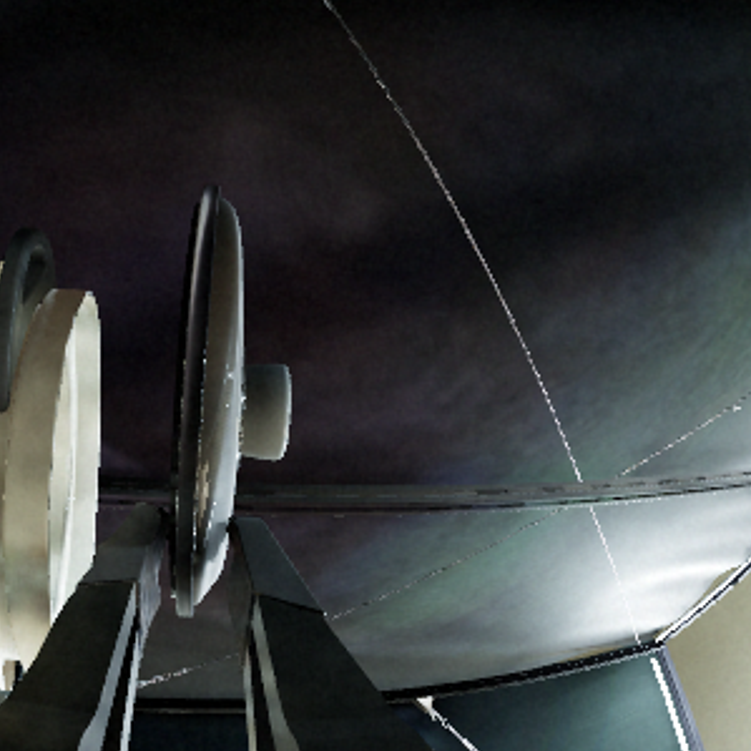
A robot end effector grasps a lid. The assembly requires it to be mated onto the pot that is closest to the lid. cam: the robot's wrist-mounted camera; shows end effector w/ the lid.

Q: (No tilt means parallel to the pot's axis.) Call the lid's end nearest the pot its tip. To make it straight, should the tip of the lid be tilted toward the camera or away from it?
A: The tip should be tilted 5.1° toward the camera.
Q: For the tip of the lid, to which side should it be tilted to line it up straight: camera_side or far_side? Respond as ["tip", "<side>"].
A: ["tip", "camera_side"]
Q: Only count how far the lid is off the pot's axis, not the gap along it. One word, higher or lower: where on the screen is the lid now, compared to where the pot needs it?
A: higher
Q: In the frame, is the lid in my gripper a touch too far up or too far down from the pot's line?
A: up
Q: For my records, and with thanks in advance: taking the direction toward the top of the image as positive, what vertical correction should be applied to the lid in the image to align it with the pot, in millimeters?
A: -27.0 mm
